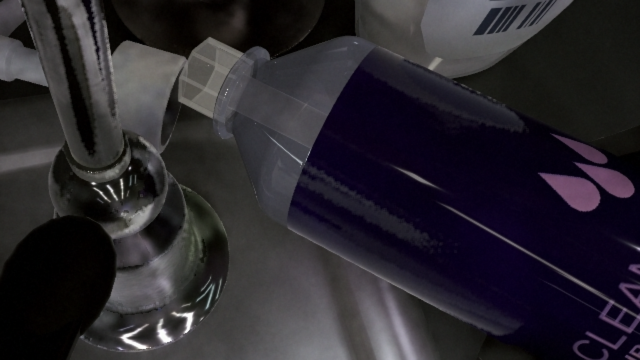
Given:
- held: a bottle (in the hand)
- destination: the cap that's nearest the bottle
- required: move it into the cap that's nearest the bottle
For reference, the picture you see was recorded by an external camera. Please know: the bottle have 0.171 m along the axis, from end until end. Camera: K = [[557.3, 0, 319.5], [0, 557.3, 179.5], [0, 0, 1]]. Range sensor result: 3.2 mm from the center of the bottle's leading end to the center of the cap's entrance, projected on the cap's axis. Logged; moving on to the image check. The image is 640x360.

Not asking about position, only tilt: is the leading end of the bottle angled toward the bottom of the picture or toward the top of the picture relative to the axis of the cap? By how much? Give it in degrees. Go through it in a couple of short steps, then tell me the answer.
Leading end at (199,72)
50 mm back along its center line: (380,162)
If it were straight, that would be at (388,129)
The difference has a component of 34.2 px toward the bottom of the picture
At about 4.08 px/mm, that's 34.2 / 4.08 = 8.4 mm
Its back end leans asin(8.4 / 50) = 10° that way, so its leading end points toward the top of the picture
Final answer: 10 degrees up
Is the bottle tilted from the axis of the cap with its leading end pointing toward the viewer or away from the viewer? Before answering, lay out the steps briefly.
If it were straight, the bottle would be seen about 83° from end-on
It's seen about 66° from end-on
Its back end leans 83 - 66 = 17° toward the viewer, so its leading end points away from the viewer
Final answer: away
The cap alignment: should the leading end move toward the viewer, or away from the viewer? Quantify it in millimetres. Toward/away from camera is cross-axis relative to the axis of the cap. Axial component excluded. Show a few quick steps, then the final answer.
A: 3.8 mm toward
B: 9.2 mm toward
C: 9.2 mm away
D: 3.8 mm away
Leading end at (199,72), cap at (173,106)
Gap along the axis ≈ 3.2 mm
Pushed straight in, it lands at (186,68)
Its miss has a component of 2.5 px away from the viewer
Scale that way ≈ 0.65 px/mm
Offset = 2.5 / 0.65 = 3.8 mm
Final answer: A
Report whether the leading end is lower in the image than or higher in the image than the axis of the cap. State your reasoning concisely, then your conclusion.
Leading end at (199,72), cap at (173,106)
Gap along the axis ≈ 3.2 mm
Pushed straight in, it lands at (186,68)
Its miss has a component of 40.4 px toward the top of the picture
Scale that way ≈ 4.11 px/mm
Offset = 40.4 / 4.11 = 9.8 mm
Final answer: higher
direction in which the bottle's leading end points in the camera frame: [-0.88, -0.45, 0.15]
